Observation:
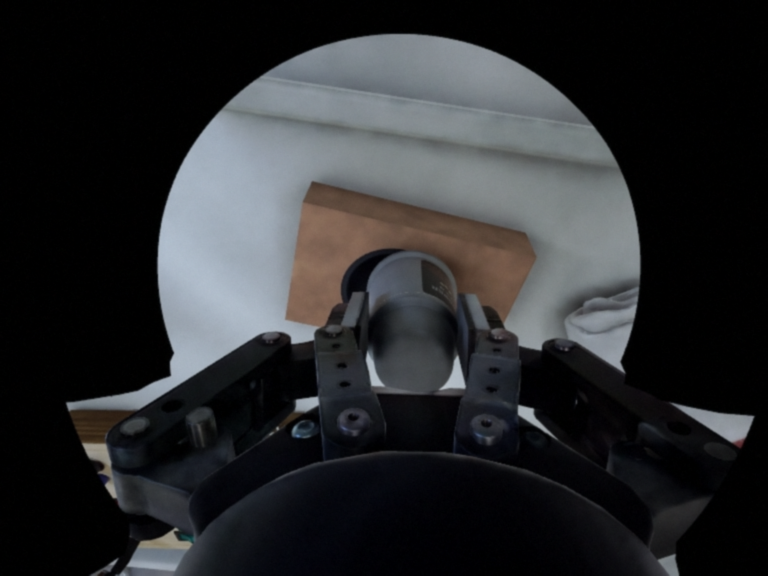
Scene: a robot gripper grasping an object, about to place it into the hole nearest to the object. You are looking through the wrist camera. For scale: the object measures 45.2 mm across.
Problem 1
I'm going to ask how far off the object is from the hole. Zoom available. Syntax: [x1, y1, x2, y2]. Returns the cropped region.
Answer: [220, 170, 560, 510]
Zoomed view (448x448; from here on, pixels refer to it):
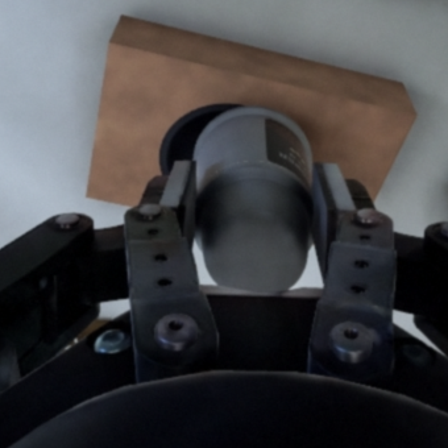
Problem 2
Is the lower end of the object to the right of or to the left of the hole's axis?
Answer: Right
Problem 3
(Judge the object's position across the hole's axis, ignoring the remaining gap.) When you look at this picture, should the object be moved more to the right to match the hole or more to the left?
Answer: left
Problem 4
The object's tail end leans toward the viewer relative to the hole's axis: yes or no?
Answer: Yes
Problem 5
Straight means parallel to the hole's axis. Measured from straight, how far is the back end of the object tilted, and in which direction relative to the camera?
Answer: 13°, toward the camera
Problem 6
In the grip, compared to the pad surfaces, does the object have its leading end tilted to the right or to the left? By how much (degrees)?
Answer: 0°
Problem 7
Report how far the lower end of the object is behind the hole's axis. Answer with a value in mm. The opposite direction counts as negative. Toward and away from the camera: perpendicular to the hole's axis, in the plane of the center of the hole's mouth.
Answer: -5
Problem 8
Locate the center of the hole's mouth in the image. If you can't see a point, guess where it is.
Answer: (227, 162)
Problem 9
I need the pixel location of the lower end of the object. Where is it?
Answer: (252, 160)
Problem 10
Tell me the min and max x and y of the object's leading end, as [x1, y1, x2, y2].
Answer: [193, 104, 311, 213]
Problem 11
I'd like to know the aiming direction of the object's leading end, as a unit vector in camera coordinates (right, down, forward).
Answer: [0.04, -0.37, 0.93]
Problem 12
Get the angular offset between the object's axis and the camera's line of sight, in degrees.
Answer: 22°
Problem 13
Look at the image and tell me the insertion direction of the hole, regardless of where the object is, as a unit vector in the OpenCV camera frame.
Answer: [0.04, -0.57, 0.82]
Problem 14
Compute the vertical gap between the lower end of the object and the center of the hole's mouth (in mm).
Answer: 6 mm
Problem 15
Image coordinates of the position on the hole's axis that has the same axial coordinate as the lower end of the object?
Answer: (226, 171)
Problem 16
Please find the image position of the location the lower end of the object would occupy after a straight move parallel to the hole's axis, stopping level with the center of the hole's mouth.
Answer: (252, 152)
